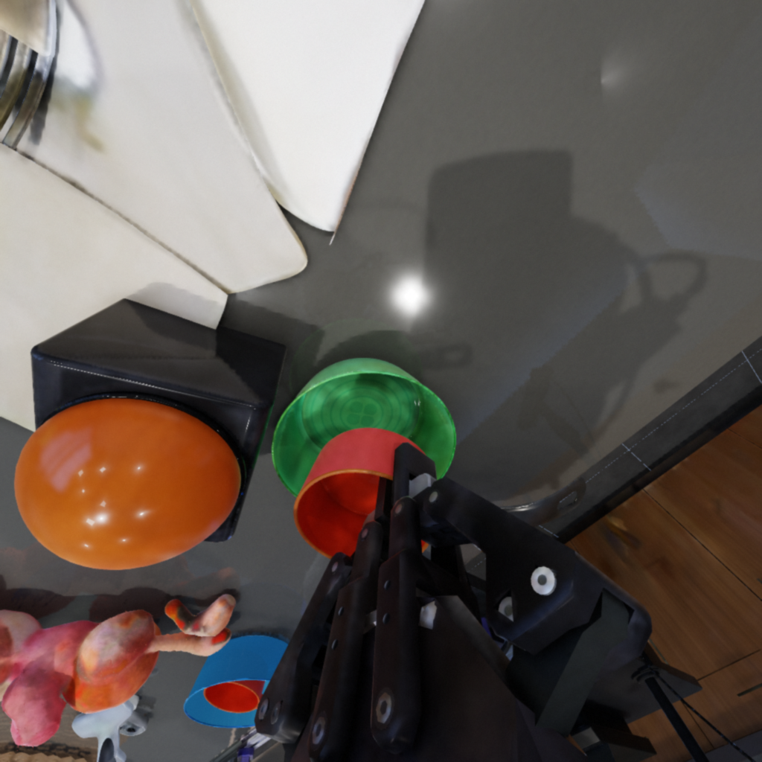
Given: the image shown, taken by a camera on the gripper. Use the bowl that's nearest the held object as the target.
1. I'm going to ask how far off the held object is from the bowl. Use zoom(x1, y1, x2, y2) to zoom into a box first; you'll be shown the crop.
zoom(190, 280, 540, 630)
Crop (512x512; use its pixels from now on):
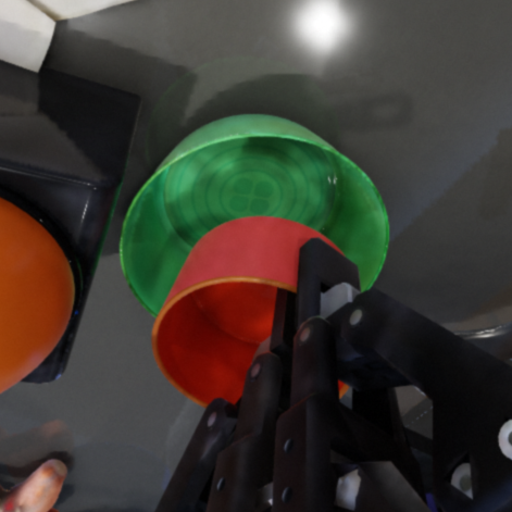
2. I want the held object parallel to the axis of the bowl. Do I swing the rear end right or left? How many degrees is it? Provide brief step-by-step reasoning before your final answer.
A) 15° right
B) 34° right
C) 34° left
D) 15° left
Leading end at [273, 281]
30 mm back along its center line: [260, 341]
If it were straight, that would be at [283, 341]
The difference has a component of 22.5 px left
At about 2.82 px/mm, that's 22.5 / 2.82 = 8.0 mm
Its rear end leans asin(8.0 / 30) = 15° that way, so its leading end points right
Answer: A
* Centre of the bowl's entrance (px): [259, 253]
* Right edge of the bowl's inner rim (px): [387, 232]
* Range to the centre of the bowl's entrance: 22.3 cm
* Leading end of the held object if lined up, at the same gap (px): [263, 284]
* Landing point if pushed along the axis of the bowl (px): [268, 250]
